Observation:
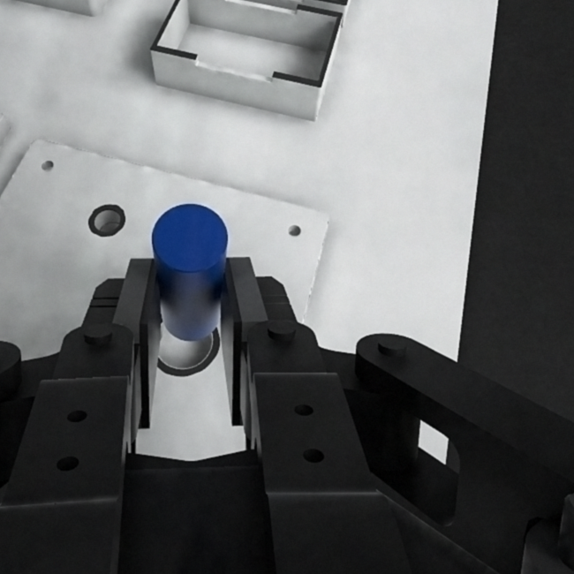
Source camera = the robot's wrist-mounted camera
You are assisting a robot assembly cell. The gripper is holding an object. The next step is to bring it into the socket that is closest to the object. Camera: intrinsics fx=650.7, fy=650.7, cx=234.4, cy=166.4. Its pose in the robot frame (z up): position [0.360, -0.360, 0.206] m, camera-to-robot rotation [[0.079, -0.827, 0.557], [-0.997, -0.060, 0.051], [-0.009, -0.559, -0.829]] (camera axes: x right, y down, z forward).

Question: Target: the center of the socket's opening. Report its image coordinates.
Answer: x=183, y=340
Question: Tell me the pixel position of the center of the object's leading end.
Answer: x=191, y=312
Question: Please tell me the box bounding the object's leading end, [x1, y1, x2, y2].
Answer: [161, 285, 220, 341]
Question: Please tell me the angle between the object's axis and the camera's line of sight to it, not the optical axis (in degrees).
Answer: 19
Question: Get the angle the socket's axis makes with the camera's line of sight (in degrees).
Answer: 20
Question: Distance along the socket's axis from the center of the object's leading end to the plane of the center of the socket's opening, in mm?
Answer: 19.9 mm
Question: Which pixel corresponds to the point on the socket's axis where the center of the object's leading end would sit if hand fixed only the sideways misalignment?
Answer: x=178, y=315
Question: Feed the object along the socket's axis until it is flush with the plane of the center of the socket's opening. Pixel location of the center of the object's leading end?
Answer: x=195, y=337
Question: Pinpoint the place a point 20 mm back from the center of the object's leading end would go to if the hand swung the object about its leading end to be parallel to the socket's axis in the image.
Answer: x=185, y=282
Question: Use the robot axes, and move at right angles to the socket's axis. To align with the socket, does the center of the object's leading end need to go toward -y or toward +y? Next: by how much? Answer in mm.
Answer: 3.5 mm +y
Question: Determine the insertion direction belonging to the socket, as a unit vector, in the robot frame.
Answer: [0.00, 0.00, -1.00]
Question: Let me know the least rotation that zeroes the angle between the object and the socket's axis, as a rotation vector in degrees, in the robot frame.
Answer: [-4, 3, 0]
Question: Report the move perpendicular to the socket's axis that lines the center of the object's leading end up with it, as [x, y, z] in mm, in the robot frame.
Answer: [-1.1, 3.5, 0.0]
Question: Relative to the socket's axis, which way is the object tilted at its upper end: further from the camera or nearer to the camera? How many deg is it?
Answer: 4 degrees nearer
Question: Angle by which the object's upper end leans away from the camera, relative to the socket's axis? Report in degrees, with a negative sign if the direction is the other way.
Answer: -4
